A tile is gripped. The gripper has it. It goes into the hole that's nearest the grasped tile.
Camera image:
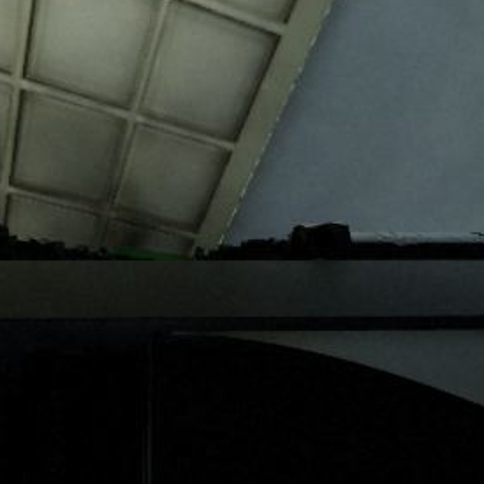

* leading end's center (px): (152, 288)
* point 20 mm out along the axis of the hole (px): (139, 307)
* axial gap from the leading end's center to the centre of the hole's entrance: 13 mm

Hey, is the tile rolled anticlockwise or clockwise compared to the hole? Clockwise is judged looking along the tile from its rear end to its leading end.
anticlockwise

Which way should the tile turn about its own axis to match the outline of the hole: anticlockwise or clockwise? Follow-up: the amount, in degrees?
clockwise, 6°

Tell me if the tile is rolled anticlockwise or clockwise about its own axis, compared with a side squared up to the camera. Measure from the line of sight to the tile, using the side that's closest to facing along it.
clockwise
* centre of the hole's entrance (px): (140, 265)
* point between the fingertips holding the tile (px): (153, 281)

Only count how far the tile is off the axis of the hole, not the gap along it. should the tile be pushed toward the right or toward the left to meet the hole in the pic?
toward the left

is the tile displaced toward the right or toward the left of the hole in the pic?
toward the right
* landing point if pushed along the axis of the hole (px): (151, 262)
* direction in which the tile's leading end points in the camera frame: [-0.03, -0.50, 0.87]
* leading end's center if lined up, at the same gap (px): (139, 291)
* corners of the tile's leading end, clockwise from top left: (113, 244), (205, 258), (185, 326), (102, 315)
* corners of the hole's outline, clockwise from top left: (108, 218), (195, 240), (168, 305), (89, 288)

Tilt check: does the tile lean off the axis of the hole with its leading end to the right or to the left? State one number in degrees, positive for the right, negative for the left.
0
